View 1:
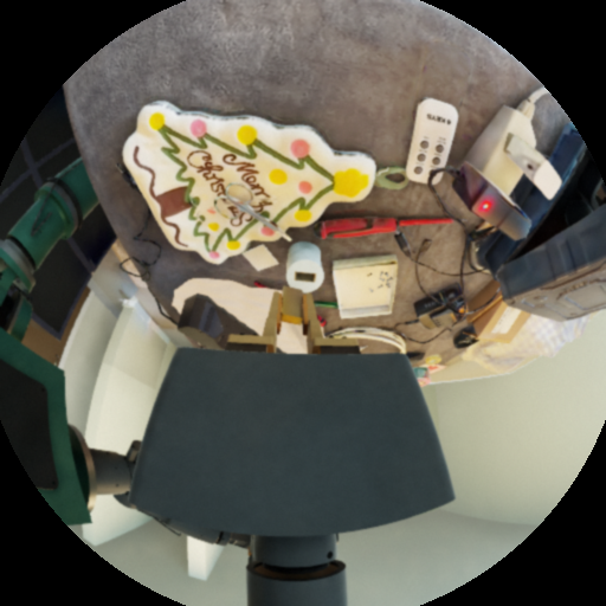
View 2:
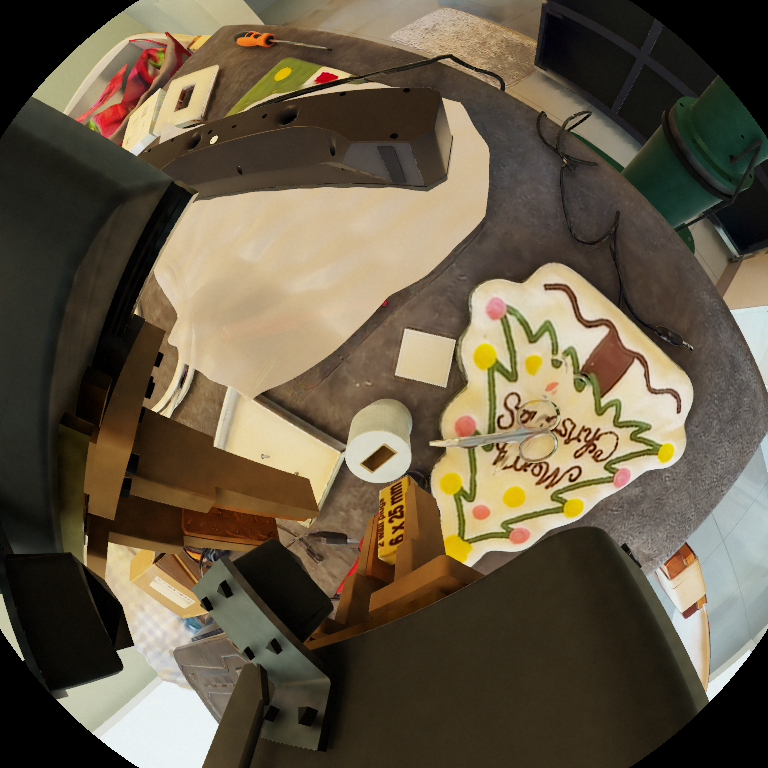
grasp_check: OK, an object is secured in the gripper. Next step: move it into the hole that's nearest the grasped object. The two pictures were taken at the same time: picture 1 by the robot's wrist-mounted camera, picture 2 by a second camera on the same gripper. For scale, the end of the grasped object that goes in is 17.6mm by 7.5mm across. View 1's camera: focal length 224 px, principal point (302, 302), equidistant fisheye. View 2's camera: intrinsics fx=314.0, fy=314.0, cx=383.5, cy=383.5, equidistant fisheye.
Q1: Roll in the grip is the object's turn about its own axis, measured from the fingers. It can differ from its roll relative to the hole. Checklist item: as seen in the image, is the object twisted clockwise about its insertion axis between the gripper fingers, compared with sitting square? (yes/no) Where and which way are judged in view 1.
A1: Yes
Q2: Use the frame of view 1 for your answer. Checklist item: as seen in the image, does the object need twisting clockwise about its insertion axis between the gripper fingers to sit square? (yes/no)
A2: No
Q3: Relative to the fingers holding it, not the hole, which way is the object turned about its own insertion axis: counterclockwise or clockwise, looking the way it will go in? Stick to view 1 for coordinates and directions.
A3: Clockwise
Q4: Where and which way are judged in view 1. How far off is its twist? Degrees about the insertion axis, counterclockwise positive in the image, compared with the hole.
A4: -9
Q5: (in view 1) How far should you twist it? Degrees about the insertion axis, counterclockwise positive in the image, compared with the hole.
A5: +9
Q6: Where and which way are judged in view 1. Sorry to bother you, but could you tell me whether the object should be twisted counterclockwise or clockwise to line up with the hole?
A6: Counterclockwise
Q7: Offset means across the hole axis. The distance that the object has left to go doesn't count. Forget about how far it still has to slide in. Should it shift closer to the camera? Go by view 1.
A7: No
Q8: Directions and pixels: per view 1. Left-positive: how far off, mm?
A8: 13.0 mm
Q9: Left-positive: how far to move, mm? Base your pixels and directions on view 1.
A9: -13.0 mm
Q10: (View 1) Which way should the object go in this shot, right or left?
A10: It should go right.
